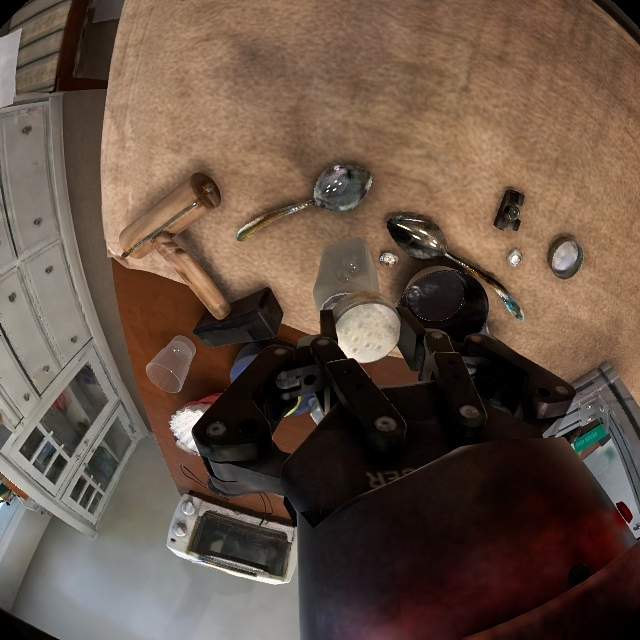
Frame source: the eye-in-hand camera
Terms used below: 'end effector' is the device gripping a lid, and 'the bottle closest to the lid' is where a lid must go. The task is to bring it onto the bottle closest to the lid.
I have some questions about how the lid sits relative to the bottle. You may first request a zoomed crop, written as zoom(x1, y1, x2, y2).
zoom(300, 210, 440, 350)
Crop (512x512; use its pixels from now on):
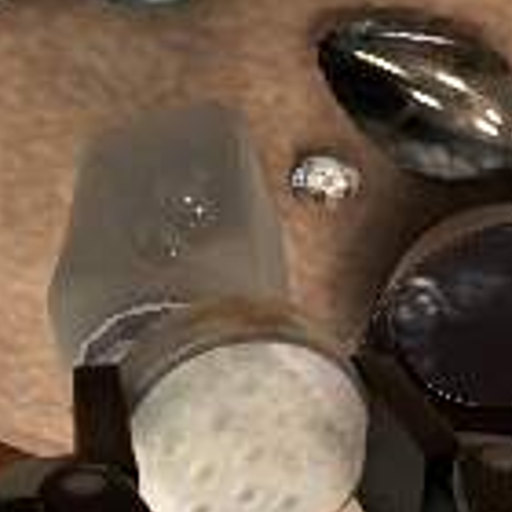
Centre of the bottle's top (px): (168, 417)
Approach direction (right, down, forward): [0.12, -0.57, 0.82]
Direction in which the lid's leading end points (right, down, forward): [-0.06, -0.50, 0.86]
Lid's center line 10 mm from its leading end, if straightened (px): (228, 440)
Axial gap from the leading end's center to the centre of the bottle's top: 14.6 mm
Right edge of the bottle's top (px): (266, 421)
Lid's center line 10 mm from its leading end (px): (240, 436)
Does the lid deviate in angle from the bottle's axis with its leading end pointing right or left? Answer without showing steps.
Left
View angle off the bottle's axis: 35°
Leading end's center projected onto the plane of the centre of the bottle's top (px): (229, 356)
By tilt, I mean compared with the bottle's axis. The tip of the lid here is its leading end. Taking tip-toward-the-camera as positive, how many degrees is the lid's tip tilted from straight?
-4 degrees
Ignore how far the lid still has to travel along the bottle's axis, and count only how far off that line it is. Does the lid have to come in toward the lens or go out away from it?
out
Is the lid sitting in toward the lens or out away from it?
in
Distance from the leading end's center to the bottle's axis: 17.0 mm
